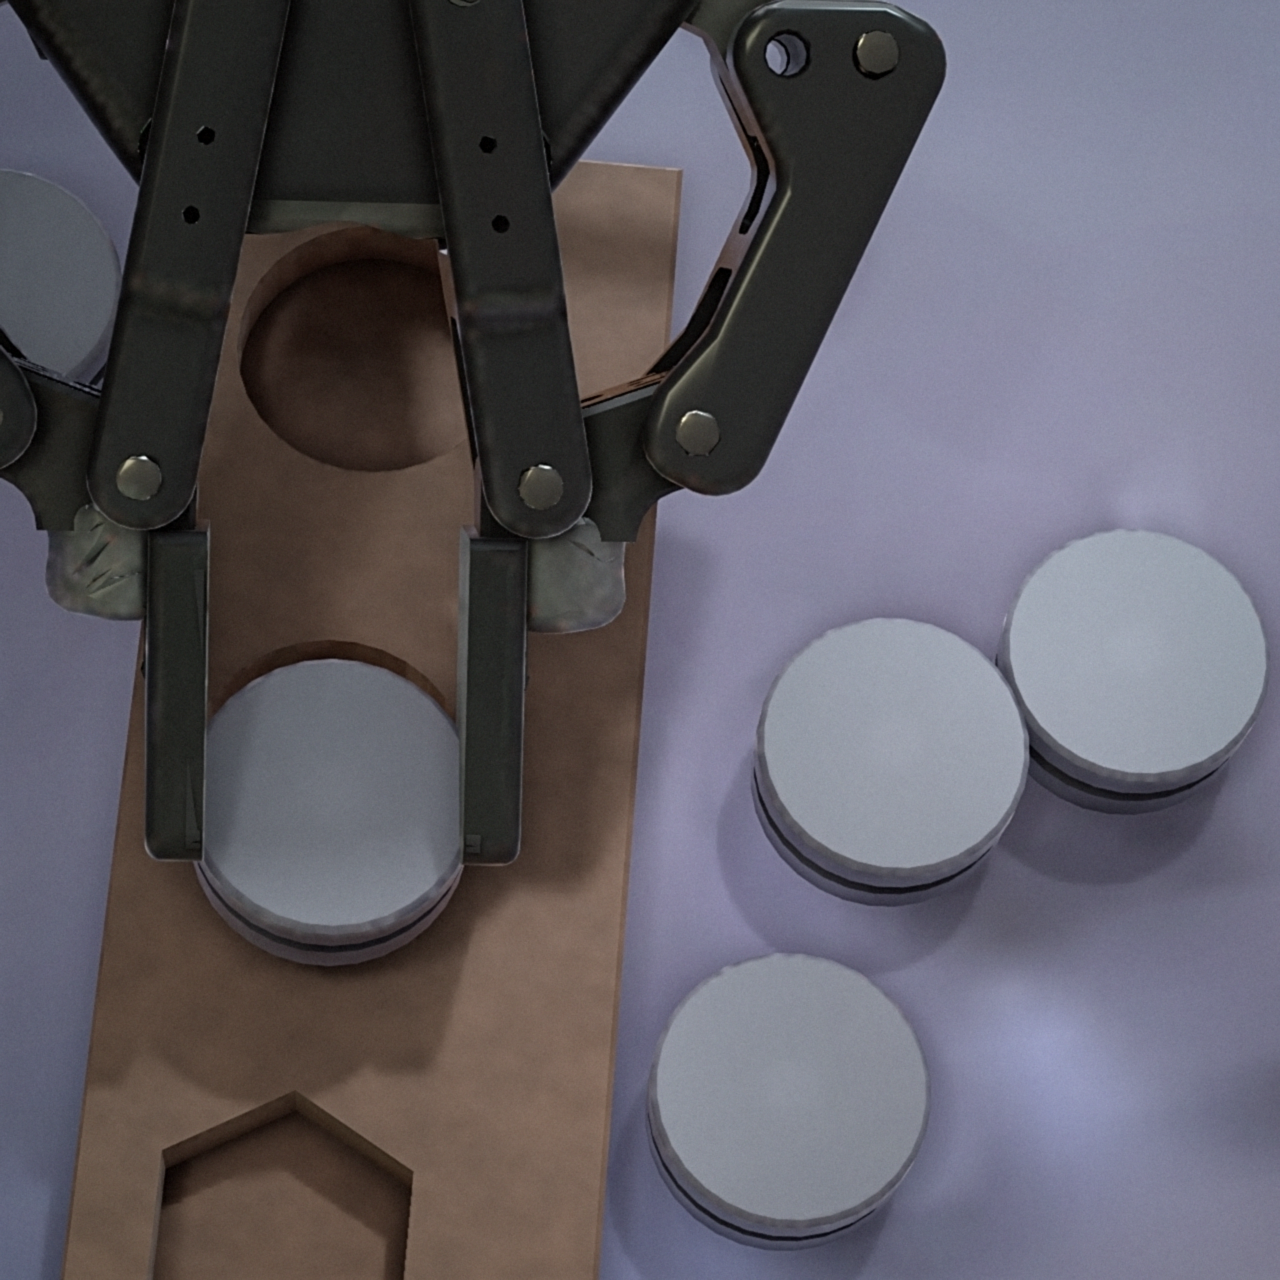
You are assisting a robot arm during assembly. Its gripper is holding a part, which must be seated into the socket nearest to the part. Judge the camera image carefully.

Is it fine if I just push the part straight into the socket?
Not yet. Move the part 10 mm farther from the camera. Then guide it straight in.

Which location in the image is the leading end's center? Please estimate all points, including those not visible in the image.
(329, 834)

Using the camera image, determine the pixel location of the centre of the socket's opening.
(328, 772)

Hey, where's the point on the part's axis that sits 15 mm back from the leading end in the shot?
(332, 795)

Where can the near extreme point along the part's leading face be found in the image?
(332, 968)

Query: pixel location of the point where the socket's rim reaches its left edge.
(186, 775)

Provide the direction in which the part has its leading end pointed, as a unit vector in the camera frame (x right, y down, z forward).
[-0.10, 0.35, 0.93]

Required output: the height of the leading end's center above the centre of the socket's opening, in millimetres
7 mm

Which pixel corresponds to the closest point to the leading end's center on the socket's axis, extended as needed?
(328, 753)

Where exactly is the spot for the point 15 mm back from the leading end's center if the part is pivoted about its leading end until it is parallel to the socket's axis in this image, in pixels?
(328, 795)

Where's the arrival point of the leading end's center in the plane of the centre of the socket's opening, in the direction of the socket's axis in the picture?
(329, 852)
